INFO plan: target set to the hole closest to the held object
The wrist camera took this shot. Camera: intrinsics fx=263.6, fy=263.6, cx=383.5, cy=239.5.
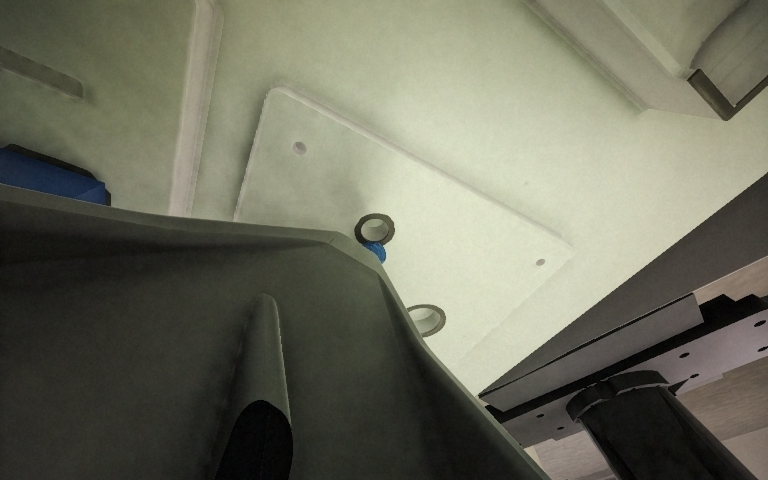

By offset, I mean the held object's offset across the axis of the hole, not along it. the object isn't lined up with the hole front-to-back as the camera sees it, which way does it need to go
forward, toward the camera

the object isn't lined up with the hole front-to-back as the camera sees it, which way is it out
back, away from the camera

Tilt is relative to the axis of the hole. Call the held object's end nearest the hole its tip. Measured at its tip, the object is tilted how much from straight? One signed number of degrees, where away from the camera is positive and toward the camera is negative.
+26°

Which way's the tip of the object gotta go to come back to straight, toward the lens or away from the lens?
Toward

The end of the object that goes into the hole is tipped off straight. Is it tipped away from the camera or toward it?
away

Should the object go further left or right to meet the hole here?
right

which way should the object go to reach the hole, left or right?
right

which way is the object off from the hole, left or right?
left

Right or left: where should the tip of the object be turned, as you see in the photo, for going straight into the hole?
left

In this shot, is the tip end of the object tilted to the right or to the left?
It's tilted to the right.
